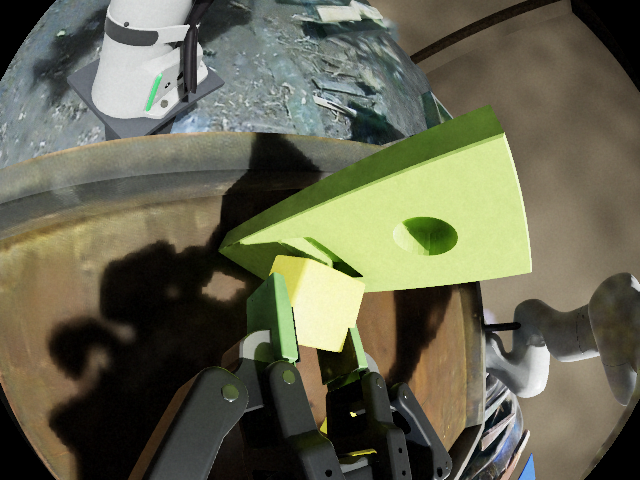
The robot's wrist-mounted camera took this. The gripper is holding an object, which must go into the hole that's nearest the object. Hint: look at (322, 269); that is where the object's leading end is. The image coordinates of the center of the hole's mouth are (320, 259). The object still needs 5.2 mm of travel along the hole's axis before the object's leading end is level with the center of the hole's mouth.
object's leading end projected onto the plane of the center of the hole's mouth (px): (325, 259)
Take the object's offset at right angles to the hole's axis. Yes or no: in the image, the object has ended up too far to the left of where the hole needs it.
No
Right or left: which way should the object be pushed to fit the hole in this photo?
It should be pushed to the left.
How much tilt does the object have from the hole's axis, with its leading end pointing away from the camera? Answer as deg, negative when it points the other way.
-12
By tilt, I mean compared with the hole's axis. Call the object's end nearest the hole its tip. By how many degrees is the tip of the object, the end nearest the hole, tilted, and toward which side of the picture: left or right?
3° to the left
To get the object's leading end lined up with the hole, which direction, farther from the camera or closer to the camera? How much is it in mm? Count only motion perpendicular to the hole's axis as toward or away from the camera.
2.1 mm farther
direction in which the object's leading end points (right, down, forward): [0.27, -0.92, 0.30]
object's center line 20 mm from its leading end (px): (310, 312)
